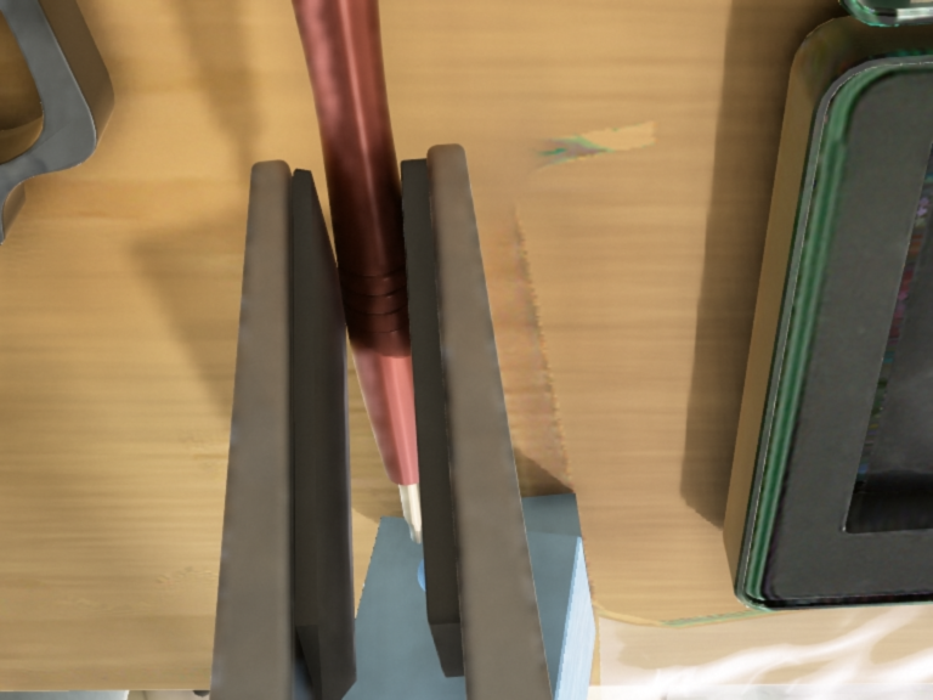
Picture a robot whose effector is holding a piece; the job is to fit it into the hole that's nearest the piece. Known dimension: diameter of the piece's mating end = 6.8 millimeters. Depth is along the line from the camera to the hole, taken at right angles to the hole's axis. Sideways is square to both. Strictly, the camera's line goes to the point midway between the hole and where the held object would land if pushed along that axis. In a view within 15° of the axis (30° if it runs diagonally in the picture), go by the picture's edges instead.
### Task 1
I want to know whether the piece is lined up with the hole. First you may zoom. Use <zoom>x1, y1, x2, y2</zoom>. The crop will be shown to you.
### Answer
<zoom>280, 400, 510, 630</zoom>
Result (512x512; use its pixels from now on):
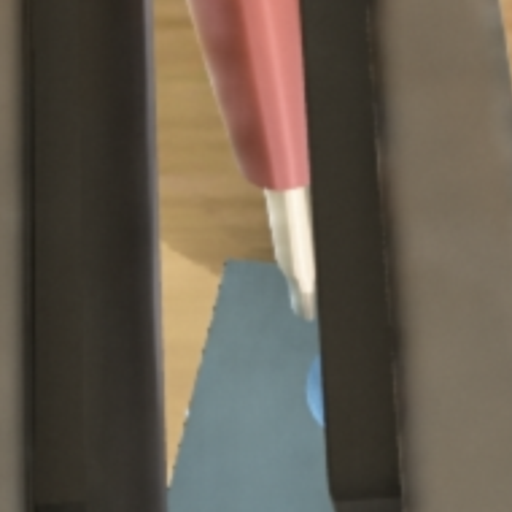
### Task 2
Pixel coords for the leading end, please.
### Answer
[310, 322]
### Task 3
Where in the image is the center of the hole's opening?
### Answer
[366, 383]
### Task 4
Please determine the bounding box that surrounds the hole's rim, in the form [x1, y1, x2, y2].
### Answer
[306, 327, 426, 441]
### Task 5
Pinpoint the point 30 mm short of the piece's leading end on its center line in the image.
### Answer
[268, 47]
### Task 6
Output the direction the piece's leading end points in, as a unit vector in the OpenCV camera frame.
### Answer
[0.06, 0.71, 0.70]
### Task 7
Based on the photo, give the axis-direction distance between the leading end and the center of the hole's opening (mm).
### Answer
5.2 mm
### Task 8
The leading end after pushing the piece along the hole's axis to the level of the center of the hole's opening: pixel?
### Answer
[323, 353]
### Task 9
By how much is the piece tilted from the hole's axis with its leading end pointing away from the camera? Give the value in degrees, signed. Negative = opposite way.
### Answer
-7
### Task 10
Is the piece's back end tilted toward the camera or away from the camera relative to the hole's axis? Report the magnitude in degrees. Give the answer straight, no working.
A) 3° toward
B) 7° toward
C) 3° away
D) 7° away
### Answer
D
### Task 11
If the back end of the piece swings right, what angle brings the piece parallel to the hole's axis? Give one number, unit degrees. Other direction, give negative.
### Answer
-9
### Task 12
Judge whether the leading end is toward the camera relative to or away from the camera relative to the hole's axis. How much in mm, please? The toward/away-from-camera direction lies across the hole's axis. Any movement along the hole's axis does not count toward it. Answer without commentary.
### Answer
away, 3.7 mm
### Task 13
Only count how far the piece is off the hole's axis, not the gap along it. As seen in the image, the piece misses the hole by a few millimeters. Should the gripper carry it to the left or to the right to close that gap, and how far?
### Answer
To the right, 2.0 mm
